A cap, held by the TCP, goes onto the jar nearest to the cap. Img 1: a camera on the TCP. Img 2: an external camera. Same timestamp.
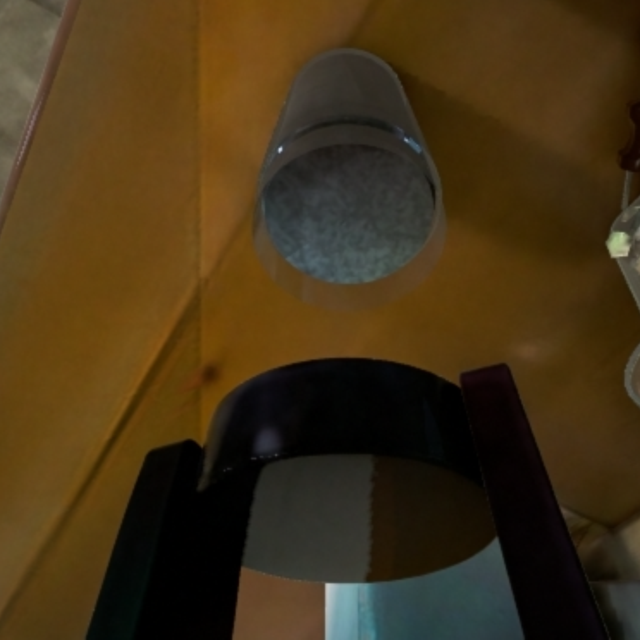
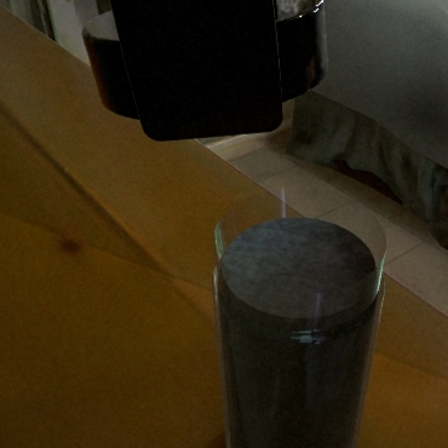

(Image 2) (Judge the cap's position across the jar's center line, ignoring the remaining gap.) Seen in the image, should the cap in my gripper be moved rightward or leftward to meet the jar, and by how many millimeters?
Rightward, 17.5 mm
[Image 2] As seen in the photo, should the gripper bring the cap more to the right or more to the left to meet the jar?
It should bring it more to the right.
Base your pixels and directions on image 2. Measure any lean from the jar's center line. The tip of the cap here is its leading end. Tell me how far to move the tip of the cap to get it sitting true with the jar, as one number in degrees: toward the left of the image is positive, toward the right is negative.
7°
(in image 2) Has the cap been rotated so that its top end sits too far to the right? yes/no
no
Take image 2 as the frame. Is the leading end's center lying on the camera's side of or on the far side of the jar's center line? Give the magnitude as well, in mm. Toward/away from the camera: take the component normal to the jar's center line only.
Far side, 7.2 mm
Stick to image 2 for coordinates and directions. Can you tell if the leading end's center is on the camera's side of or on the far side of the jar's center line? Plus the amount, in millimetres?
Far side, 7.2 mm
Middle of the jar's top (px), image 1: (349, 215)
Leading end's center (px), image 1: (348, 442)
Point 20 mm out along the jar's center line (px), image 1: (350, 268)
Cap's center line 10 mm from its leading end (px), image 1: (347, 508)
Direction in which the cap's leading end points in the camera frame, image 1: [-0.01, -0.61, 0.79]
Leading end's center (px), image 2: (215, 78)
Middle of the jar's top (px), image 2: (298, 262)
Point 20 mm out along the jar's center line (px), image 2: (302, 191)
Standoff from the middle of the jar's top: 41.9 mm
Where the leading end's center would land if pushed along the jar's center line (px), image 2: (226, 244)
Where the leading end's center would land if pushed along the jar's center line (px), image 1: (346, 286)
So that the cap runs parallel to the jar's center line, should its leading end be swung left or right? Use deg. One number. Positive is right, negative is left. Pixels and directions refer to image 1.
-2
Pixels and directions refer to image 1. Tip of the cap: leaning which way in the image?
Right
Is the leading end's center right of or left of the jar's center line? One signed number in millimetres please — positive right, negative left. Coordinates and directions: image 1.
-0.9
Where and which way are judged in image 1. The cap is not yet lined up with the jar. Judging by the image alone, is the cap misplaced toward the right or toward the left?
Toward the left
